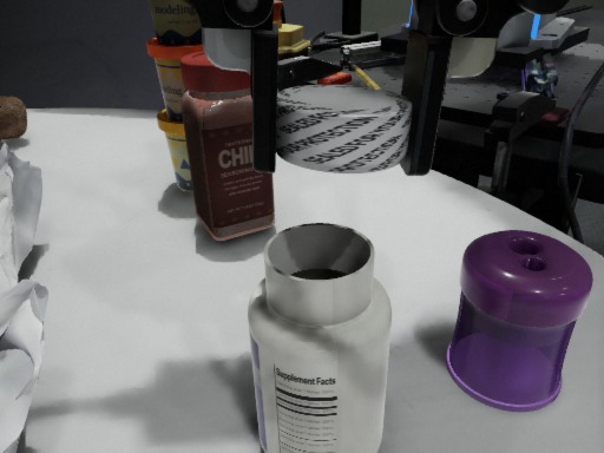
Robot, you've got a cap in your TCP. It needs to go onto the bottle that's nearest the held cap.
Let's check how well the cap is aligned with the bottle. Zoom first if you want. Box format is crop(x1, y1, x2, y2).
crop(190, 70, 470, 350)
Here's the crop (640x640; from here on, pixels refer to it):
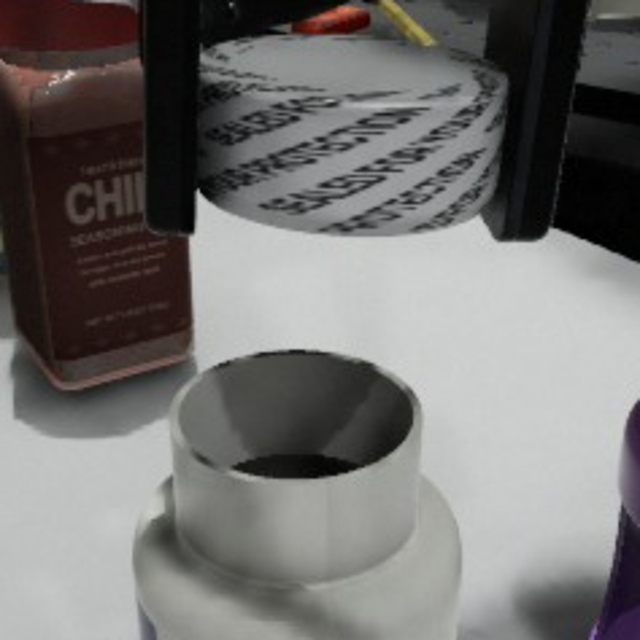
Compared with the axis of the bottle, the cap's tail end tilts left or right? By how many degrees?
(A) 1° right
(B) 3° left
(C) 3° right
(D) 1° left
C
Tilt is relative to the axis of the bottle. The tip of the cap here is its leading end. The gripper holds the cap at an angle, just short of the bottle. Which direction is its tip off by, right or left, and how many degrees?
Left, 3 degrees
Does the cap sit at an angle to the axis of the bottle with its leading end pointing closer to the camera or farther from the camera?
Closer
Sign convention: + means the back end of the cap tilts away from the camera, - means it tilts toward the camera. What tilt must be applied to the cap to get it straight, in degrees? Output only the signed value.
-3
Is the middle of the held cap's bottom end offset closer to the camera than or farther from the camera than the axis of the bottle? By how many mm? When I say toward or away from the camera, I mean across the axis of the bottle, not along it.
14.0 mm farther
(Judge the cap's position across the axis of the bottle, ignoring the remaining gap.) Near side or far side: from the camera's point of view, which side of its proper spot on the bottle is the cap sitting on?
Far side
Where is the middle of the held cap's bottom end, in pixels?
[341, 187]
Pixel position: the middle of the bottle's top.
[295, 411]
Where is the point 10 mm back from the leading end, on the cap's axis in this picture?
[346, 112]
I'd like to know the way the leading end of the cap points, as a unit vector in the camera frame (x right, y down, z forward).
[-0.04, 0.89, 0.44]
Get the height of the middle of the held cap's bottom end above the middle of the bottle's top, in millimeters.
26.1
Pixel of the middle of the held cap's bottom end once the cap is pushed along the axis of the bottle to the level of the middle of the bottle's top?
[339, 359]
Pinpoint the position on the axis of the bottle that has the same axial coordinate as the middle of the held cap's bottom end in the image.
[293, 229]
